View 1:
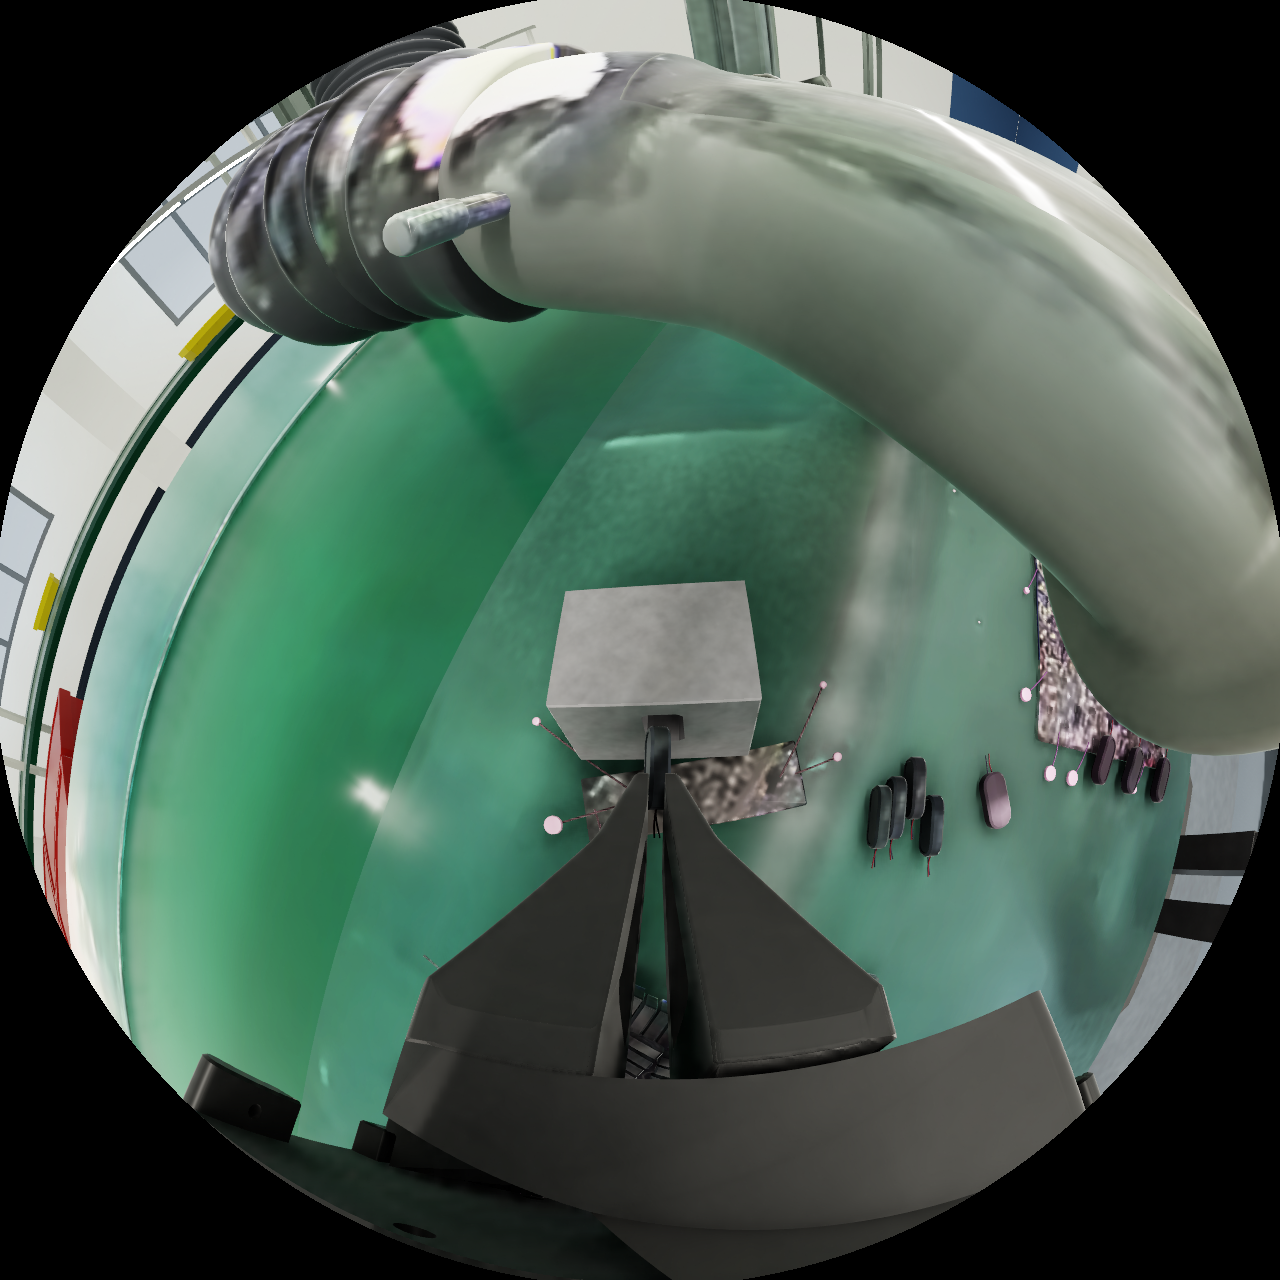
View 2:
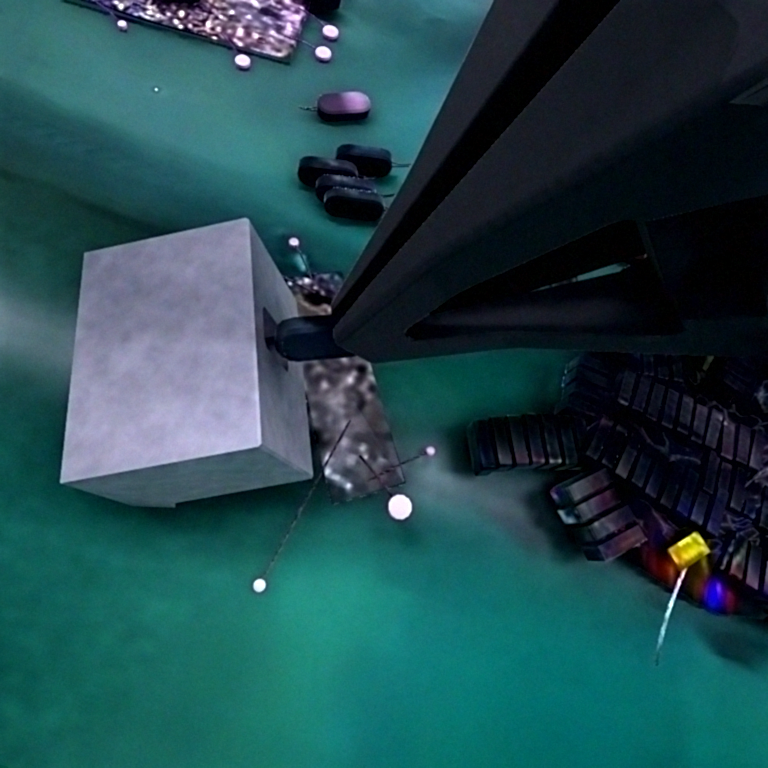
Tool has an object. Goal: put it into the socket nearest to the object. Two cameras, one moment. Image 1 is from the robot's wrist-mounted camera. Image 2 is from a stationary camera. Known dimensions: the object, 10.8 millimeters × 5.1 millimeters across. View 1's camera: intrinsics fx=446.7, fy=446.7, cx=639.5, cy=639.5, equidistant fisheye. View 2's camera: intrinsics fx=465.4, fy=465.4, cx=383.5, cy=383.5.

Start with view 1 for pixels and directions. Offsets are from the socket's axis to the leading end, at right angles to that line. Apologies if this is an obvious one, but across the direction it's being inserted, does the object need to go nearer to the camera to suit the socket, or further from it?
further

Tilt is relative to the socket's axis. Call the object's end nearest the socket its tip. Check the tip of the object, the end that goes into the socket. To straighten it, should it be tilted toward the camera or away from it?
Away from it

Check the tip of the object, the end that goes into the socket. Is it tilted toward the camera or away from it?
Toward the camera

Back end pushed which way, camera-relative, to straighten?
Toward the camera.

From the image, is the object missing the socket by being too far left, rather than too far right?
Yes

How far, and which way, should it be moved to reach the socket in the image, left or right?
1.7 mm right

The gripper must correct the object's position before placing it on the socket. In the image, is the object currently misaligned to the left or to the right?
To the left
